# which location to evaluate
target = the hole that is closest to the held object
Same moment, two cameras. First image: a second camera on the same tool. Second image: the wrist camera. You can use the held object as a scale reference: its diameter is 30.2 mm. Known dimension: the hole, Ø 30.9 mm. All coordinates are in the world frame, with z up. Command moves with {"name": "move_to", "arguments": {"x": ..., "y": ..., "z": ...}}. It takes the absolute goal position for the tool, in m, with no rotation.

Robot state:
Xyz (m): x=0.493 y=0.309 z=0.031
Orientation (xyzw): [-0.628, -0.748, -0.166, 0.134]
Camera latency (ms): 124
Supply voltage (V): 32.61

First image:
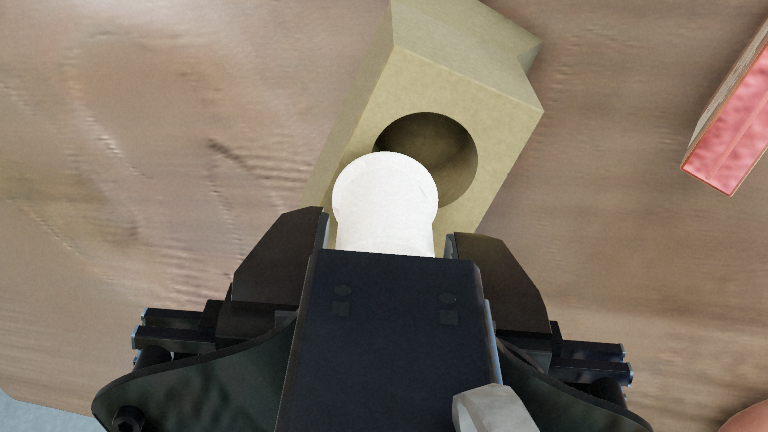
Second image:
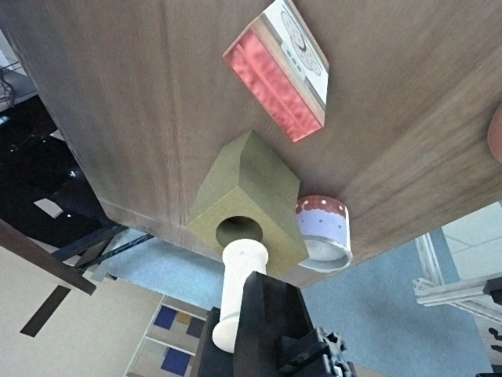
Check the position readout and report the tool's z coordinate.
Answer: 0.031 m
